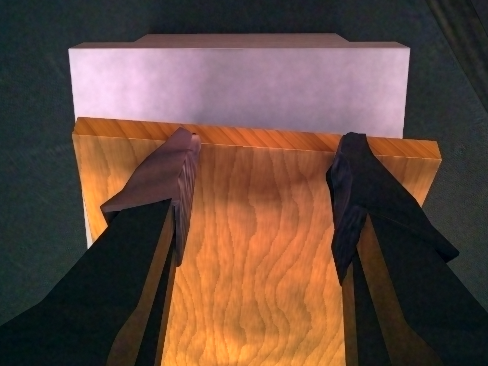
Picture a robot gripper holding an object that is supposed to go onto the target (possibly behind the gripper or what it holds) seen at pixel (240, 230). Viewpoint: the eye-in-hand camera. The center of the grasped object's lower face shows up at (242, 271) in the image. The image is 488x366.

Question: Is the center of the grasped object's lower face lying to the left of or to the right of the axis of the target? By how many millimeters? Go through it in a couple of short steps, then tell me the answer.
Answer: Leading end at (242, 271), target at (240, 230)
Gap along the axis ≈ 31.4 mm
Pushed straight on, it lands at (243, 232)
Its miss has a component of 2.8 px to the right
Scale that way ≈ 2.66 px/mm
Offset = 2.8 / 2.66 = 1.1 mm
Answer: 1.1 mm right
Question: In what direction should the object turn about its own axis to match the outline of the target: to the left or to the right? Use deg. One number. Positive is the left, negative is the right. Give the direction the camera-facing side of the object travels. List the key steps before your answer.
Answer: Across its leading end, its midline runs from (103, 262) to (379, 279)
Matched to the target, that would run from (105, 268) to (381, 273)
So it's rolled about 4° to the right
Answer: 4
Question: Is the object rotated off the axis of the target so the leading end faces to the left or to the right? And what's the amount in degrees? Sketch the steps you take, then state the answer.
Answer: Leading end at (242, 271)
10 mm back along its center line: (241, 297)
If it were straight, that would be at (242, 286)
The difference has a component of 0.6 px to the left
At about 3.21 px/mm, that's 0.6 / 3.21 = 0.2 mm
Its tail end leans asin(0.2 / 10) = 1° that way, so its leading end points to the right
Answer: 1° right
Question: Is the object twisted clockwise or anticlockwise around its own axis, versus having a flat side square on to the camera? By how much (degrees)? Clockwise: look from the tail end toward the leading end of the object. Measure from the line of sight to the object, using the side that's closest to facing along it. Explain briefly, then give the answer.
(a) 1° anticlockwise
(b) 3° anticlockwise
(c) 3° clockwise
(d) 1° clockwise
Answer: Across its leading end, its midline runs from (103, 262) to (379, 279)
Square to the camera, that would run from (104, 266) to (381, 275)
So it's rolled about 3° clockwise
Answer: c
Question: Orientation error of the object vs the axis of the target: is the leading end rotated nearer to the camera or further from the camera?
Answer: nearer
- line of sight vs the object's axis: 55°
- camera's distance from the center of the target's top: 22.3 cm
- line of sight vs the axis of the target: 24°
